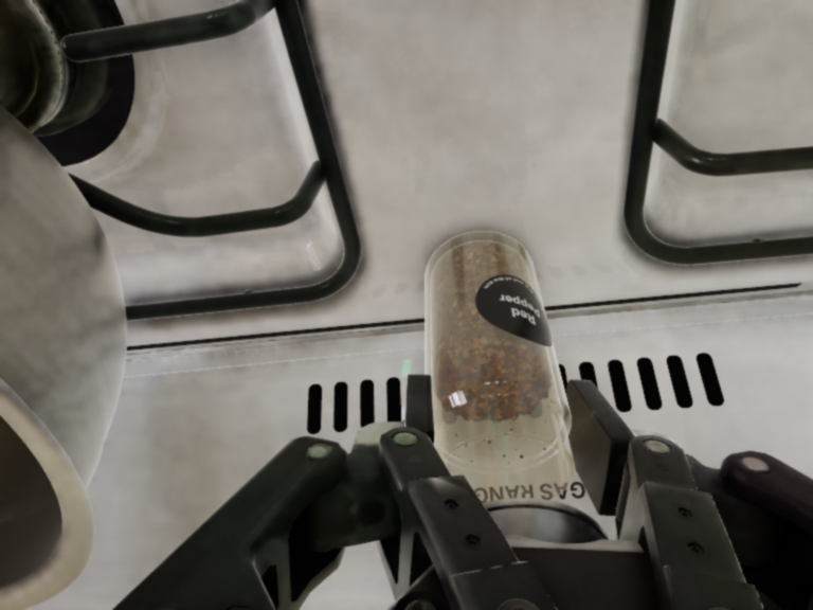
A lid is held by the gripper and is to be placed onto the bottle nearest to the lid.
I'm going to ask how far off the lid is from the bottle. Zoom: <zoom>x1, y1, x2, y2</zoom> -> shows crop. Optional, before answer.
<zoom>360, 320, 650, 610</zoom>
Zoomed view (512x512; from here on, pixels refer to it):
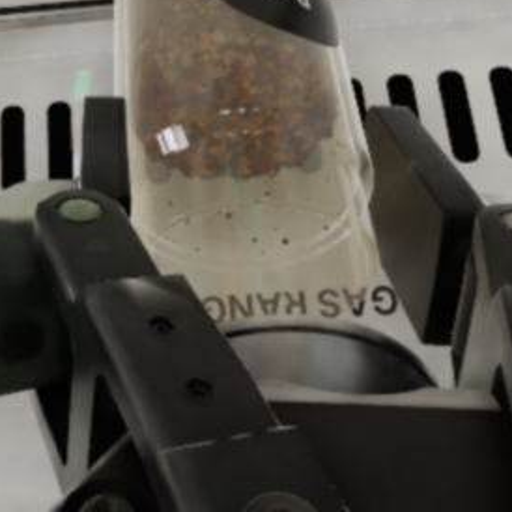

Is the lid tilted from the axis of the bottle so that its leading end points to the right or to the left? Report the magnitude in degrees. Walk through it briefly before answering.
Leading end at [272, 422]
10 mm back along its center line: [283, 492]
If it were straight, that would be at [281, 499]
The difference has a component of 2.7 px to the right
At about 7.77 px/mm, that's 2.7 / 7.77 = 0.3 mm
Its rear end leans asin(0.3 / 10) = 2° that way, so its leading end points to the left
Answer: 2° left

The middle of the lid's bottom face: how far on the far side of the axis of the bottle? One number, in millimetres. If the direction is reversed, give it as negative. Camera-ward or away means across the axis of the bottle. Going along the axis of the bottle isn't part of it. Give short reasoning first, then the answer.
Leading end at [272, 422], bottle at [252, 276]
Gap along the axis ≈ 22.9 mm
Pushed straight on, it lands at [254, 275]
Its miss has a component of 0.1 px nearer to the camera
Scale that way ≈ 3.55 px/mm
Offset = 0.1 / 3.55 = 0.0 mm
Answer: 0.0

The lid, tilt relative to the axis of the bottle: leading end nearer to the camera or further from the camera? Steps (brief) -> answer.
Leading end at [272, 422]
10 mm back along its center line: [283, 492]
If it were straight, that would be at [281, 499]
The difference has a component of 5.0 px nearer to the camera
At about 3.14 px/mm, that's 5.0 / 3.14 = 1.6 mm
Its rear end leans asin(1.6 / 10) = 9° that way, so its leading end points further from the camera
Answer: Further
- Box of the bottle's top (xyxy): [128, 200, 380, 340]
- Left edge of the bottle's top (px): [128, 285]
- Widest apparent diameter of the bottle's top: 253 px
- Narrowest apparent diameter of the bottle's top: 139 px
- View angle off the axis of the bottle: 58°
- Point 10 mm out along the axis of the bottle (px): [260, 335]
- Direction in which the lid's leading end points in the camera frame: [0.02, -0.52, 0.85]
